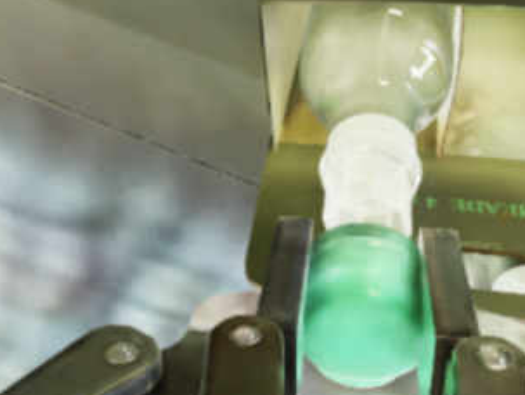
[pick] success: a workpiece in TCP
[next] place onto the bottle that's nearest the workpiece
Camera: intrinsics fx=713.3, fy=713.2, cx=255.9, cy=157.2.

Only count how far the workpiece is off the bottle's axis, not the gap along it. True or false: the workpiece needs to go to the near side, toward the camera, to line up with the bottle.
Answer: False

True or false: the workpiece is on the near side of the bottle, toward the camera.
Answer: True

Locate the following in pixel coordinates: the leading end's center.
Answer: (364, 264)

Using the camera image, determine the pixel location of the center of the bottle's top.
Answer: (367, 227)

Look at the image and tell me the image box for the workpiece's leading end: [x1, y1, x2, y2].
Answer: [305, 221, 424, 303]

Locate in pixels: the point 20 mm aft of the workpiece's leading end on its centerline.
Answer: (360, 341)

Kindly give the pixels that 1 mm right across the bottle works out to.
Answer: 4.3

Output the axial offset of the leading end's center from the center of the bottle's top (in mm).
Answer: 17 mm

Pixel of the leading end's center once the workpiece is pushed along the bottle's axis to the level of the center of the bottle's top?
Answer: (367, 210)
